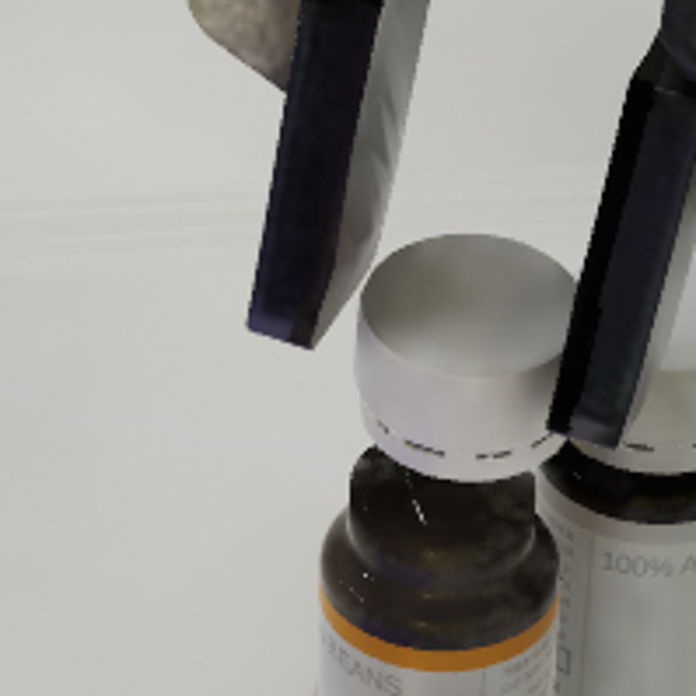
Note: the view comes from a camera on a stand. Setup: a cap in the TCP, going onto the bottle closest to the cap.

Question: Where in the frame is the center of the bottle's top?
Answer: [442, 484]

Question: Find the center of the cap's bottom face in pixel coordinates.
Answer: [466, 408]

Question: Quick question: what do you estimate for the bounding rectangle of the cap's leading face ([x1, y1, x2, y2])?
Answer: [358, 338, 573, 482]

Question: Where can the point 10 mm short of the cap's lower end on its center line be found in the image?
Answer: [471, 330]

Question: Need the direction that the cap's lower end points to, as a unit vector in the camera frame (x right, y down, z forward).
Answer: [-0.01, 0.76, 0.65]

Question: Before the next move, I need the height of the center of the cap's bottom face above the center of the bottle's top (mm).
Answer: 9 mm

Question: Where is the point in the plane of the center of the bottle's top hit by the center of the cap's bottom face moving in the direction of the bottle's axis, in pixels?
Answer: [463, 477]

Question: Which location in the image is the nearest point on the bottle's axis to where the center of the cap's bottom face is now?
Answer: [445, 415]

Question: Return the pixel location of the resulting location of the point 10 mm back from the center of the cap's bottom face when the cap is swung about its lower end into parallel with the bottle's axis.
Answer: [470, 325]

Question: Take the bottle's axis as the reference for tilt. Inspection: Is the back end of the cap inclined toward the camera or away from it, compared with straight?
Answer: The back end is inclined 4° toward the camera.

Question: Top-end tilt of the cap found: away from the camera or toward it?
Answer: The top end is tilted 4° toward the camera.

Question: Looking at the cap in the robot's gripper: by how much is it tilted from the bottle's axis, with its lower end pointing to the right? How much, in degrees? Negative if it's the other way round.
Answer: -1

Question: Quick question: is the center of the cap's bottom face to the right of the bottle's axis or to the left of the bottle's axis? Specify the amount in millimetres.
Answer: Right, 2 mm
